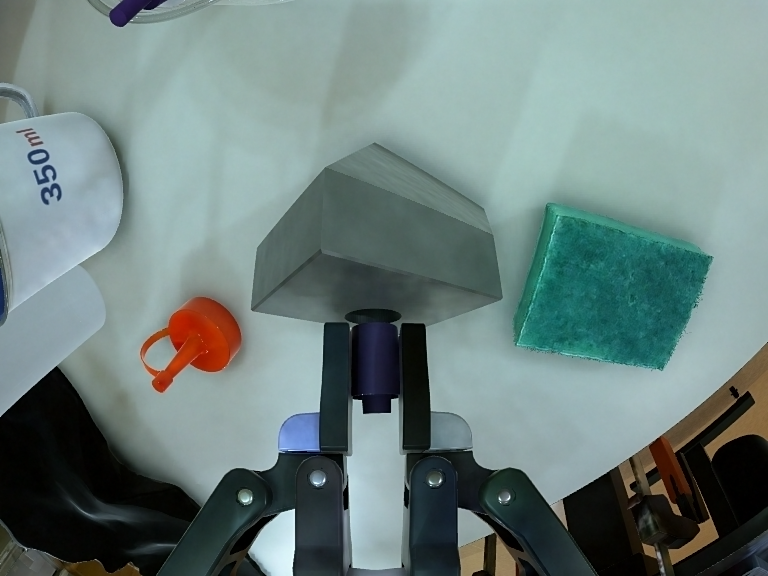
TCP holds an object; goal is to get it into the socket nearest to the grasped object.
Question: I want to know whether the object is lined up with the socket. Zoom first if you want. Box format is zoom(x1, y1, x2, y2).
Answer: zoom(290, 250, 480, 440)
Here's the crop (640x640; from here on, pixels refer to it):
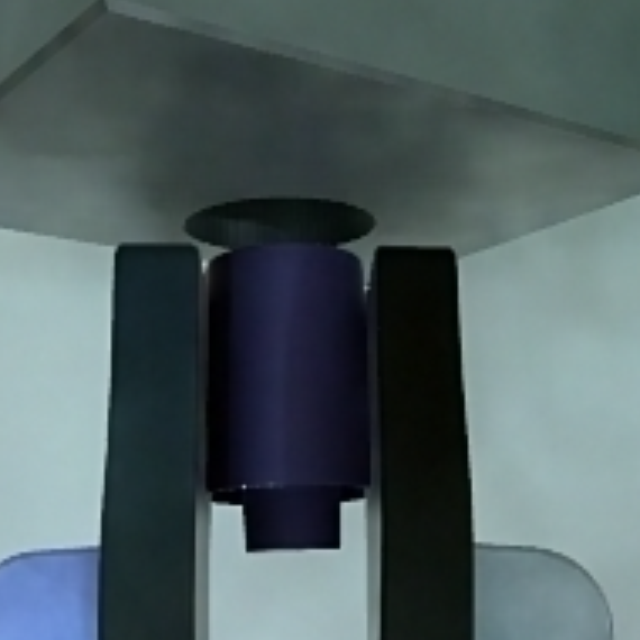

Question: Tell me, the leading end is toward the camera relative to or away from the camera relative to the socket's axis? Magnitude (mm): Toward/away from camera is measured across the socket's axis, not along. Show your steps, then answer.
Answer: Leading end at [284, 264], socket at [279, 226]
Gap along the axis ≈ 3.2 mm
Pushed straight in, it lands at [283, 233]
Its miss has a component of 6.5 px away from the camera
Scale that way ≈ 2.86 px/mm
Offset = 6.5 / 2.86 = 2.3 mm
Final answer: 2.3 mm away

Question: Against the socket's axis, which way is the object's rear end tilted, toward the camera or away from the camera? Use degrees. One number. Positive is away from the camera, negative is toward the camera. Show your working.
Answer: If it were straight, the object would be seen about 75° from end-on
It's seen about 74° from end-on
Its rear end leans 75 - 74 = 1° toward the camera, so its leading end points away from the camera
Final answer: -1

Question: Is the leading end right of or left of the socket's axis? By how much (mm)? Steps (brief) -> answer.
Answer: Leading end at [284, 264], socket at [279, 226]
Gap along the axis ≈ 3.2 mm
Pushed straight in, it lands at [283, 233]
Its miss has a component of 3.4 px right
Scale that way ≈ 10.18 px/mm
Offset = 3.4 / 10.18 = 0.3 mm
Final answer: 0.3 mm right
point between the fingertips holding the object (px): [290, 292]
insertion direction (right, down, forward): [-0.03, -0.93, 0.36]
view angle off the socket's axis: 74°
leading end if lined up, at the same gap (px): [280, 258]
